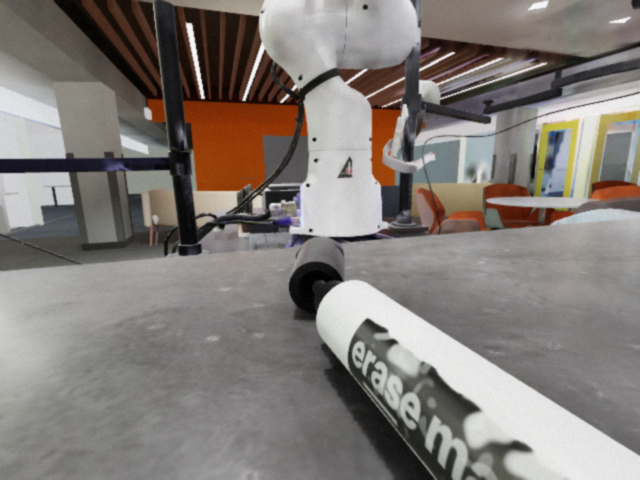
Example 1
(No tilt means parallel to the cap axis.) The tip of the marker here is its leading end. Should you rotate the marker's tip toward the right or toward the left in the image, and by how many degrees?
Toward the right, 24°
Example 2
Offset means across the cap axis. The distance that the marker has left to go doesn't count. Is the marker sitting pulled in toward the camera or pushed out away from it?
Pulled in toward the camera, 2.0 mm.
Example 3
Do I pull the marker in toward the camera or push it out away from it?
Push it out away from the camera, 2.0 mm.
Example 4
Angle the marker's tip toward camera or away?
toward
